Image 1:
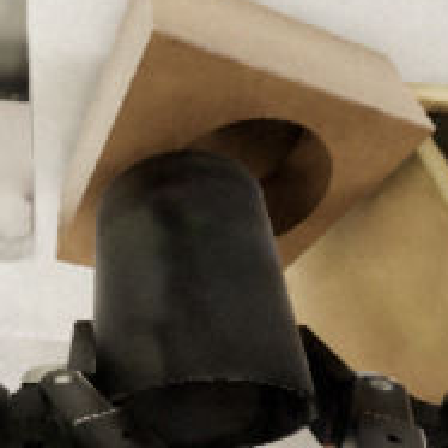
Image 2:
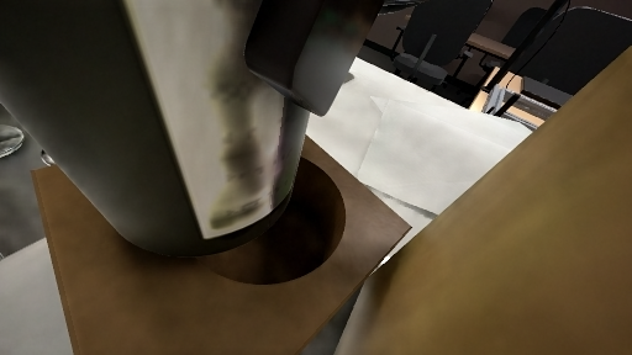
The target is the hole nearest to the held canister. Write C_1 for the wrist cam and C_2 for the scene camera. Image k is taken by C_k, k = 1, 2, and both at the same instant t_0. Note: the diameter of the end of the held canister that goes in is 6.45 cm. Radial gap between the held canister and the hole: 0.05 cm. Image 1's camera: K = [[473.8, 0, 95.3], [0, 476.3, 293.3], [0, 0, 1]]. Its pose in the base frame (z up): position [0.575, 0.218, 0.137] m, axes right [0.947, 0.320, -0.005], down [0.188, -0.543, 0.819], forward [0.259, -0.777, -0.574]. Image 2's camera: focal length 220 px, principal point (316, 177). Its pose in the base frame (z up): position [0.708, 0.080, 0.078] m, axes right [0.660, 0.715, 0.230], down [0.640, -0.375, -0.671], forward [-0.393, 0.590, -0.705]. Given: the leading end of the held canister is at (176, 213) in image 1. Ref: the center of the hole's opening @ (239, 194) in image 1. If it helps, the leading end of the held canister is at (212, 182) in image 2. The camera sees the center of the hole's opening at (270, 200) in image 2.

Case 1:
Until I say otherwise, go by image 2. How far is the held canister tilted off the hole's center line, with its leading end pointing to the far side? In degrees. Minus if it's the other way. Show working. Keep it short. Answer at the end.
If it were straight, the held canister would be seen about 42° from end-on
It's seen about 41° from end-on
Its tail end leans 42 - 41 = 1° to the near side, so its leading end points to the far side
Answer: 1
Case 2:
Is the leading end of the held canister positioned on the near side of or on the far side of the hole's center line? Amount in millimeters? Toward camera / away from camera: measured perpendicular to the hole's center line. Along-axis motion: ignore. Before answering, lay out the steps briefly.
Image 2: leading end at (212, 182), hole at (270, 200)
Image 1: leading end at (176, 213), hole at (239, 194)
Let g be the gap along the axis, d the offset away from image 2's camera, and s the offset to the right in image 2
s ≈ -22.3 mm
In image 2 it looks 4.8 mm out along the axis: 0.6 g + 0.79 d + 0.16 s = 4.8
In image 1 it looks 0.3 mm out along the axis: 0.71 g - 0.66 d - 0.22 s = 0.3
Solving: g = 2.0 mm, d = 9.1 mm
Answer: 9.1 mm to the far side
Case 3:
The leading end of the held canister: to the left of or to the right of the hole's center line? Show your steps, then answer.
Leading end at (212, 182), hole at (270, 200)
Gap along the axis ≈ 1.9 mm
Pushed straight in, it lands at (213, 185)
Its miss has a component of 57.3 px left
Scale that way ≈ 2.57 px/mm
Offset = 57.3 / 2.57 = 22.3 mm
Answer: Left
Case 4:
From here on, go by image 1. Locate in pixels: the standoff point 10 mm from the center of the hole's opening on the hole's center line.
(244, 213)
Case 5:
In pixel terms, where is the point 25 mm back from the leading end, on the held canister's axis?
(182, 264)
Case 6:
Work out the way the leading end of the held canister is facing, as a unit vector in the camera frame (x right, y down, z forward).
[0.01, -0.83, 0.56]
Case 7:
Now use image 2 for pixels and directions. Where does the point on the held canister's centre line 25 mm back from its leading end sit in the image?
(203, 131)
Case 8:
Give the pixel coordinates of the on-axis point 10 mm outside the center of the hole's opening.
(272, 185)
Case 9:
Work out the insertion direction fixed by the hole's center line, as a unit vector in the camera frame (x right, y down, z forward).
[-0.23, 0.67, 0.70]
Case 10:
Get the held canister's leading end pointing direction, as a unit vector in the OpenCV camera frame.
[-0.22, 0.67, 0.71]
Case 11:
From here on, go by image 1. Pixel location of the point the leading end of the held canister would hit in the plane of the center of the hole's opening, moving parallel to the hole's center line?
(176, 209)
